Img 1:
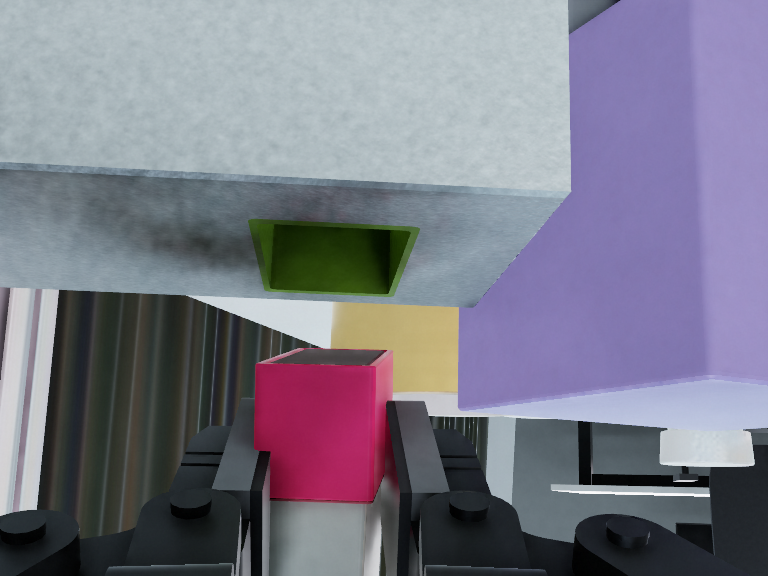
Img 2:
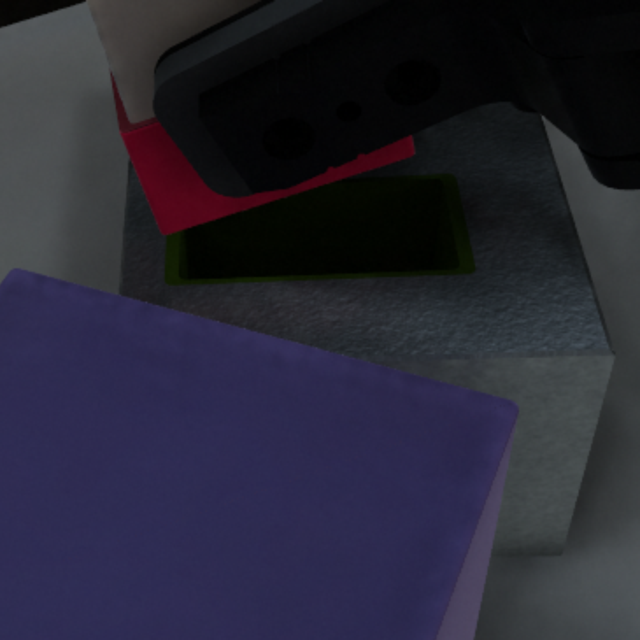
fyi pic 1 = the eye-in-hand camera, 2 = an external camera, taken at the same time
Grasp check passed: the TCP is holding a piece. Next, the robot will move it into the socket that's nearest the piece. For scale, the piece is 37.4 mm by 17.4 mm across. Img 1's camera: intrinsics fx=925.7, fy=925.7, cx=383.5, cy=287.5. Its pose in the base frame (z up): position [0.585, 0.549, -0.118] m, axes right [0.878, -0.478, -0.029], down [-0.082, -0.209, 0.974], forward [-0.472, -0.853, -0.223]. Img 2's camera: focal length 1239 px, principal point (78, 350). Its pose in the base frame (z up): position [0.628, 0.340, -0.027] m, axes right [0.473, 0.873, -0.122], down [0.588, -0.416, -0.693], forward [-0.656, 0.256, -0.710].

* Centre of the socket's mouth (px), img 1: (331, 263)
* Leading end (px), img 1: (332, 355)
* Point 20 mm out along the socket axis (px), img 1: (326, 389)
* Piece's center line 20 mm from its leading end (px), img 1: (330, 479)
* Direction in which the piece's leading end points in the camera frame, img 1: [0.02, -1.00, 0.00]
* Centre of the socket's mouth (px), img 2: (313, 228)
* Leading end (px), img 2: (275, 161)
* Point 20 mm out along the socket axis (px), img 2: (315, 121)
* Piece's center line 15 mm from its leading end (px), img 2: (250, 79)
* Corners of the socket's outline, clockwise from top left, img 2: (181, 191), (442, 178), (460, 269), (178, 280)
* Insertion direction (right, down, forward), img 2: [0.12, 0.69, 0.71]
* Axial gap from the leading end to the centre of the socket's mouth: 13.9 mm
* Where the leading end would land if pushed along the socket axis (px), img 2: (276, 233)
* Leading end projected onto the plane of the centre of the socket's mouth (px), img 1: (335, 272)
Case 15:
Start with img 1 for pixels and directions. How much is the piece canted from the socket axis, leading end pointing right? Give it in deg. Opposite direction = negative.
-1
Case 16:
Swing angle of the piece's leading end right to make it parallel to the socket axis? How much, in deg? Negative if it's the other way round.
1
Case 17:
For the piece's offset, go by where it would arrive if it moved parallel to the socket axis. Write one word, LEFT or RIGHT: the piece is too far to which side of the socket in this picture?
RIGHT
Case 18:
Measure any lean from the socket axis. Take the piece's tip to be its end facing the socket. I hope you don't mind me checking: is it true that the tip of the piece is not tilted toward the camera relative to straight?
No
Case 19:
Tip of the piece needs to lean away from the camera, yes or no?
Yes
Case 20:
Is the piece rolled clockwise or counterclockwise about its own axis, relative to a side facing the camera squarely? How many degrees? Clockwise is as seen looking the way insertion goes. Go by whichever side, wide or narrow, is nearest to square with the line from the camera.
8° counterclockwise
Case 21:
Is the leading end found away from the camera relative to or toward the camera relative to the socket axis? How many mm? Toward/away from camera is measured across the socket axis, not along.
5.7 mm away
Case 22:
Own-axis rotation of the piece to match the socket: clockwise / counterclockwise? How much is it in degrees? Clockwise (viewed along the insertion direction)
8° clockwise
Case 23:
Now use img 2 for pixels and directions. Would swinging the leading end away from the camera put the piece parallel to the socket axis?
No
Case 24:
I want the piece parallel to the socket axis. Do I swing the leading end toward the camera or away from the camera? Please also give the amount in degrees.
2° toward
